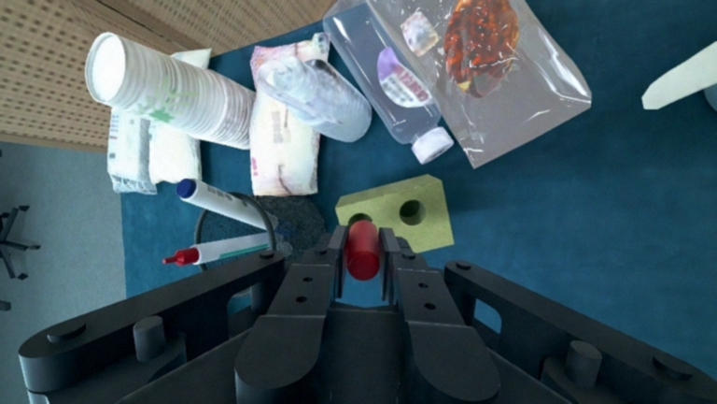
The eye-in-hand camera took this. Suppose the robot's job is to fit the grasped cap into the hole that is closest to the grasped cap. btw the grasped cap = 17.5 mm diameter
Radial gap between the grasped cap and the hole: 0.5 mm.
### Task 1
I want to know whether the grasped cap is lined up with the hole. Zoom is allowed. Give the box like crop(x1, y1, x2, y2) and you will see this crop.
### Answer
crop(320, 190, 420, 290)
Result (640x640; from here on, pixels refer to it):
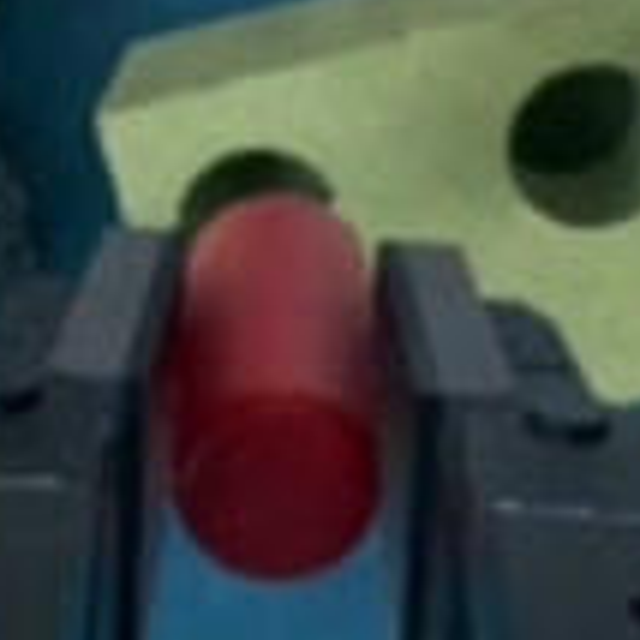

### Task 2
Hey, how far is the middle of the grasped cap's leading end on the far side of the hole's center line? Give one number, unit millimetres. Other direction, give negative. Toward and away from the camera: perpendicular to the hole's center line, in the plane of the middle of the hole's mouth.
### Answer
-3.6

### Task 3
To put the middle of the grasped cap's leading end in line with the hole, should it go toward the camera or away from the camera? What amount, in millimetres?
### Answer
away, 3.6 mm
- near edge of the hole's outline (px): [262, 148]
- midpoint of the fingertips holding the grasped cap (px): [277, 375]
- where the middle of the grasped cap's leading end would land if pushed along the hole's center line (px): [279, 199]

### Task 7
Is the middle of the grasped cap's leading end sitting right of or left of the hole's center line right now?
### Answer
right

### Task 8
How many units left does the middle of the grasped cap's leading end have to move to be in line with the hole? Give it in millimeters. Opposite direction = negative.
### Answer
2.1
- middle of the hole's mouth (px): [259, 230]
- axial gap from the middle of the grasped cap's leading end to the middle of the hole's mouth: 27.4 mm
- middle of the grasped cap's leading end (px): [278, 283]
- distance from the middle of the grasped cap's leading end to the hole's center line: 4.2 mm
